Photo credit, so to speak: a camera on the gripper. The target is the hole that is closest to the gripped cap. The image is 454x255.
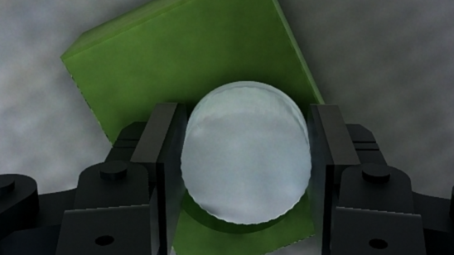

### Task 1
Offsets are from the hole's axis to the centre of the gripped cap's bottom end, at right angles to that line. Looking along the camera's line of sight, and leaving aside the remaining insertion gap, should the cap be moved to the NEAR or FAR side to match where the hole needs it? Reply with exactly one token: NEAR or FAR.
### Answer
FAR
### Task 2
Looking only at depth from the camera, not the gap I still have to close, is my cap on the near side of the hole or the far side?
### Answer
It's on the near side.
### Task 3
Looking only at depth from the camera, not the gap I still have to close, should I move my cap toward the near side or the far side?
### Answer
Toward the far side.
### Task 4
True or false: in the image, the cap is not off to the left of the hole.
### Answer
True
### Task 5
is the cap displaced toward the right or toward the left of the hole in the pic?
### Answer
toward the right
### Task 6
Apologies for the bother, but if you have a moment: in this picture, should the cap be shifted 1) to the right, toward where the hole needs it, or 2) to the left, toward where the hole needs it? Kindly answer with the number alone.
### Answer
2
